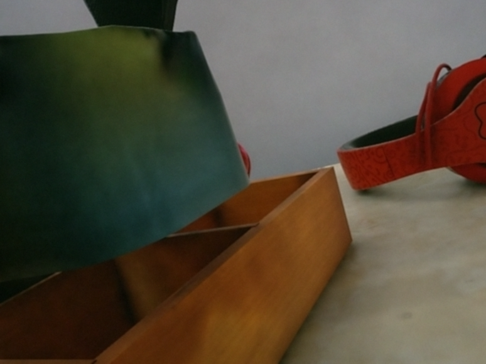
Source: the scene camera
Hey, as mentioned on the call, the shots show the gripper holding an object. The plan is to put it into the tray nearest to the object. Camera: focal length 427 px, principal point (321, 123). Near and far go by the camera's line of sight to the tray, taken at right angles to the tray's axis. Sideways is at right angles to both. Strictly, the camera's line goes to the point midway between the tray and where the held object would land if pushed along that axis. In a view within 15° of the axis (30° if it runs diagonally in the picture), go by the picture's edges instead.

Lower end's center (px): (135, 224)
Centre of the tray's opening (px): (103, 284)
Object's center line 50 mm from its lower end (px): (91, 96)

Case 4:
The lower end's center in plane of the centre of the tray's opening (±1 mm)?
No
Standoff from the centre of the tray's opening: 17.1 mm
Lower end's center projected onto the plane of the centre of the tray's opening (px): (148, 267)
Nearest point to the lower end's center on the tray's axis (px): (89, 240)

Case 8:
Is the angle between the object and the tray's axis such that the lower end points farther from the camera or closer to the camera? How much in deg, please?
Closer, 3°

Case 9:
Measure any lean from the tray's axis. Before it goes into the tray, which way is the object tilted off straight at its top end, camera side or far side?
Far side

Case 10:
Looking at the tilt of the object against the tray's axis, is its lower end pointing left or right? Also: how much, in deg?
Right, 1°
